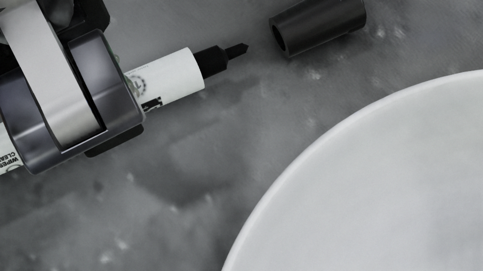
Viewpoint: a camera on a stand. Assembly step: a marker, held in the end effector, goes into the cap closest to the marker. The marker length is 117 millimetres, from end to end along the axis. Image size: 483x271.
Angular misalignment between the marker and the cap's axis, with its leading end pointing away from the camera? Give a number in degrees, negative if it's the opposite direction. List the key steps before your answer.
If it were straight, the marker would be seen about 80° from end-on
It's seen about 77° from end-on
Its back end leans 80 - 77 = 3° toward the camera, so its leading end points away from the camera
Final answer: 3
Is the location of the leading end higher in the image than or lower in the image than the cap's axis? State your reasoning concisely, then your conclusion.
Leading end at [248, 45], cap at [278, 38]
Gap along the axis ≈ 11.8 mm
Pushed straight in, it lands at [278, 31]
Its miss has a component of 6.0 px up in the image
Scale that way ≈ 2.76 px/mm
Offset = 6.0 / 2.76 = 2.2 mm
Final answer: higher
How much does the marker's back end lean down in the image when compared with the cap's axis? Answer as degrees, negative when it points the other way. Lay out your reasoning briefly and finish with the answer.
Leading end at [248, 45]
50 mm back along its center line: [119, 99]
If it were straight, that would be at [122, 105]
The difference has a component of 6.9 px up in the image
At about 2.87 px/mm, that's 6.9 / 2.87 = 2.4 mm
Its back end leans asin(2.4 / 50) = 3° that way, so its leading end points down in the image
Final answer: -3
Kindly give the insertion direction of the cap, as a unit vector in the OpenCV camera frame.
[0.89, -0.44, 0.12]
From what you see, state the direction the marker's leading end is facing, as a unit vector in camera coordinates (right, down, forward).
[0.90, -0.39, 0.17]
